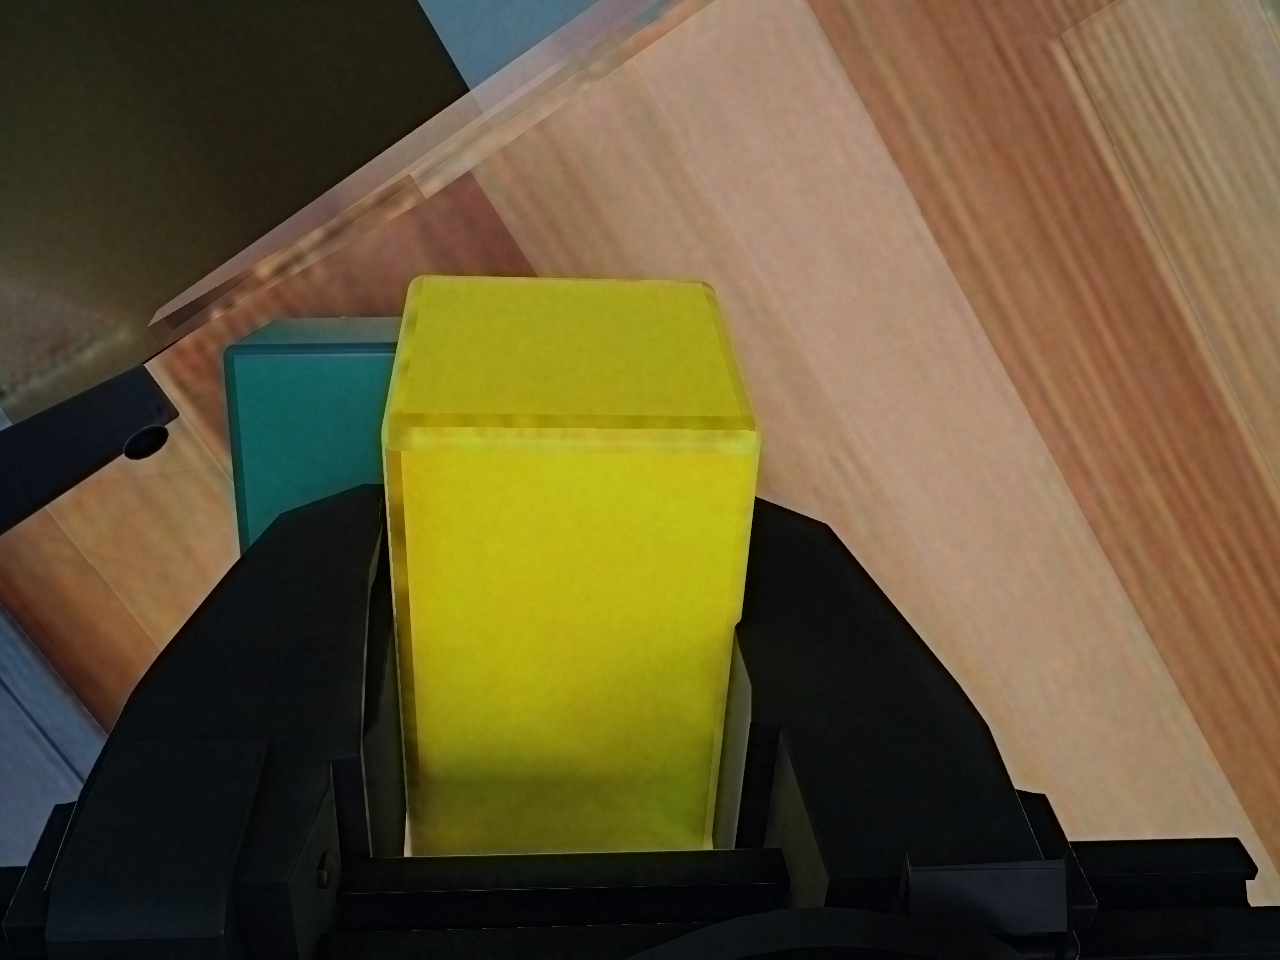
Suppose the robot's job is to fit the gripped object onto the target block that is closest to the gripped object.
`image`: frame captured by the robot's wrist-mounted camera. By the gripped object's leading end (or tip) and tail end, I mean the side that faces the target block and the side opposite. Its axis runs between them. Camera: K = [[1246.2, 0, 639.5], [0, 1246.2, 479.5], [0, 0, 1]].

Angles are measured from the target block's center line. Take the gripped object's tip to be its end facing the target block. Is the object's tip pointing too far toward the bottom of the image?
No
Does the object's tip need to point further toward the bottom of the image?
Yes
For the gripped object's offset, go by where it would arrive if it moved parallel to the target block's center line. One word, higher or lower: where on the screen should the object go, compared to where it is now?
higher
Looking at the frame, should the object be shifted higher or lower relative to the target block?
Higher
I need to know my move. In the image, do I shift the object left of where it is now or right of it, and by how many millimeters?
Left of it, 26.1 mm
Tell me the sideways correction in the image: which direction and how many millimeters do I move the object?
Left, 26.1 mm
